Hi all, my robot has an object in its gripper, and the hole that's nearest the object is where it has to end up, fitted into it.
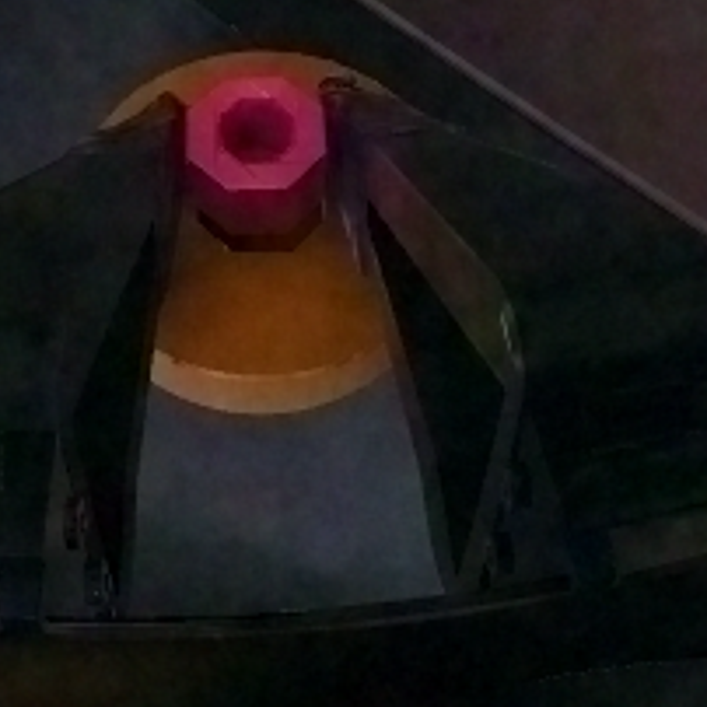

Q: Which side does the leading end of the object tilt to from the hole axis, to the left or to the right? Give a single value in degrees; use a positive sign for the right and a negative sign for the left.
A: 0
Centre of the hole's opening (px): [261, 197]
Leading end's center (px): [257, 179]
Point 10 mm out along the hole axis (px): [260, 163]
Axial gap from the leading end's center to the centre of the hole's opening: 8 mm
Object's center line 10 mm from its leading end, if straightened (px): [256, 142]
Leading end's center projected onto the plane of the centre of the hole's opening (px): [258, 206]
